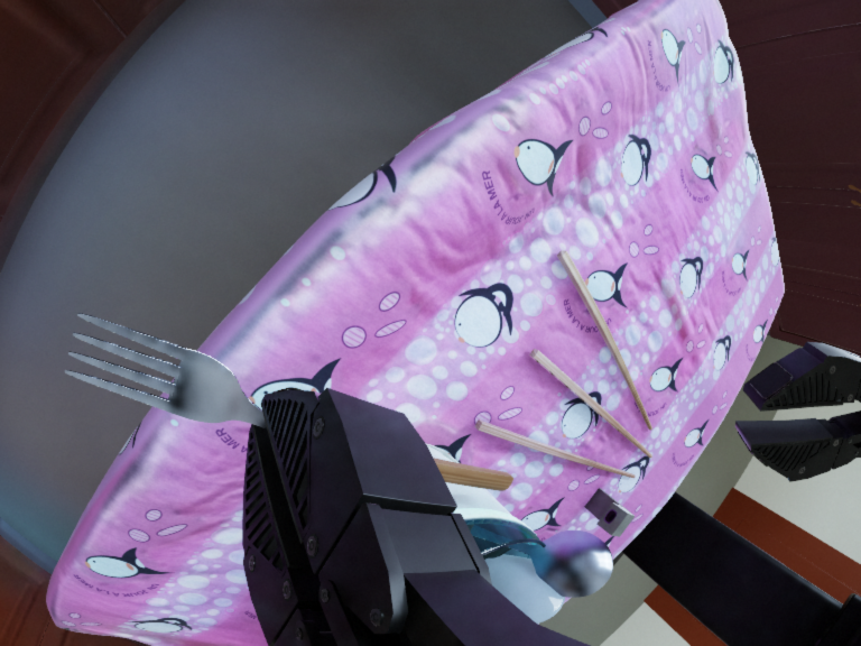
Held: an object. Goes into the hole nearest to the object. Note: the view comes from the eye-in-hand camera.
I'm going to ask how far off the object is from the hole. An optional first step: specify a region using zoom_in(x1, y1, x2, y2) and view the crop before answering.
zoom_in(470, 390, 690, 610)
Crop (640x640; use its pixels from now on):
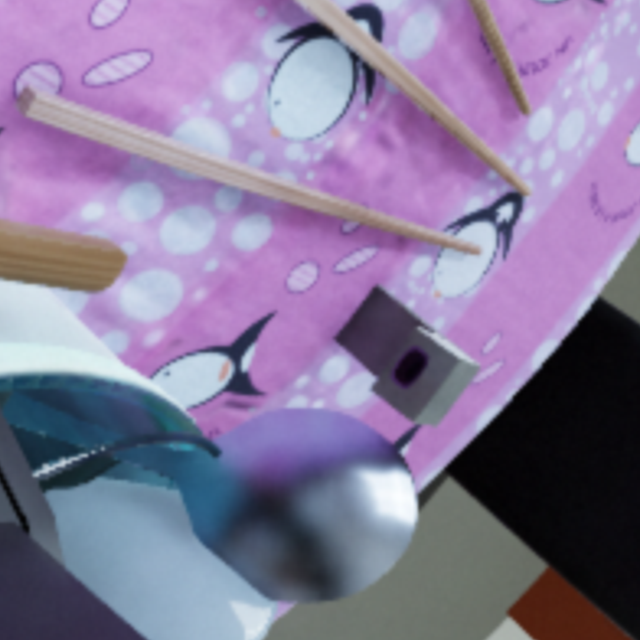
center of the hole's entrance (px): (409, 367)
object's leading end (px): (113, 268)
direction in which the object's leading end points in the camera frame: [0.75, 0.39, 0.54]
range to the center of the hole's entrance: 39.8 cm
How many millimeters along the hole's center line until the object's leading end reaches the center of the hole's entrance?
Can't tell exactly from this far: about 192 to 233 mm. A closer look would settle it.
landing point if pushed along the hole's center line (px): (416, 367)
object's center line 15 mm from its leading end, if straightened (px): (69, 252)
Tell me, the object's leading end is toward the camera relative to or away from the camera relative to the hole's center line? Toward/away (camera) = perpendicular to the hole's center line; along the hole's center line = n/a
toward
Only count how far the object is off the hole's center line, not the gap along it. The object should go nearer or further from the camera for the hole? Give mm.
Further, 2 mm.
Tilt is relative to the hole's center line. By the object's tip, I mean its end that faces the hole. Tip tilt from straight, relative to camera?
5° toward the camera.
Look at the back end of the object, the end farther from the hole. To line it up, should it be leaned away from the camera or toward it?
Toward it
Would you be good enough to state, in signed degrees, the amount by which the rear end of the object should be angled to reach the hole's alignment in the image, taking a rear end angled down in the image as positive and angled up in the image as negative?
-6°
